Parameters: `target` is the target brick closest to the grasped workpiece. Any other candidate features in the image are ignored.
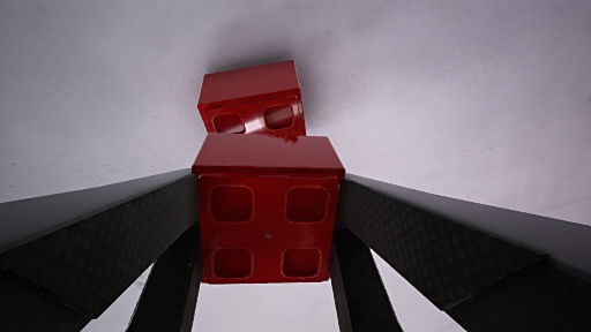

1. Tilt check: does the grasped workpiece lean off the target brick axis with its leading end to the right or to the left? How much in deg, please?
Right, 1.1°
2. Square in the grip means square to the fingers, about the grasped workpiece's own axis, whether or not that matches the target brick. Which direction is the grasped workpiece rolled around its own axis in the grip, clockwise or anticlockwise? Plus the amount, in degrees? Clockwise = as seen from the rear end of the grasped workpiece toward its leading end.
Anticlockwise, 0.2°
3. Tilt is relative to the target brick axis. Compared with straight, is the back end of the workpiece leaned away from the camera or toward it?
Toward the camera
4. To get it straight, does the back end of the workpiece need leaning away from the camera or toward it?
Away from the camera
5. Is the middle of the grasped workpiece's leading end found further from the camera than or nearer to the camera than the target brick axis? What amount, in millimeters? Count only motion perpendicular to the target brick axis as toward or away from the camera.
0 mm
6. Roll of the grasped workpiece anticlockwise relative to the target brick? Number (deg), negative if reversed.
-12.8
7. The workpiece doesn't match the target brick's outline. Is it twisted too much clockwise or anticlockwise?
clockwise
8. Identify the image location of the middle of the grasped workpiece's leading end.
x=267, y=187
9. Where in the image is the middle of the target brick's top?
x=259, y=141
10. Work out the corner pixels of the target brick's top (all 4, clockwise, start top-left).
x=200, y=111, x=297, y=95, x=307, y=165, x=227, y=178
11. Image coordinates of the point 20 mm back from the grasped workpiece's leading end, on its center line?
x=268, y=232
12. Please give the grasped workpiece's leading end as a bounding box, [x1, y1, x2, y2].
[206, 132, 329, 233]
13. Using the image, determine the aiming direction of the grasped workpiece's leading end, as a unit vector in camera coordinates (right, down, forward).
[-0.09, -0.43, 0.90]
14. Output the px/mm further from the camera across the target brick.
2.4
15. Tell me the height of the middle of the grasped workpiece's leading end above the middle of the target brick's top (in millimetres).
21 mm
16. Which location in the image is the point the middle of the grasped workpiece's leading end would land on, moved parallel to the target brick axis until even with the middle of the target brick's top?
x=264, y=140
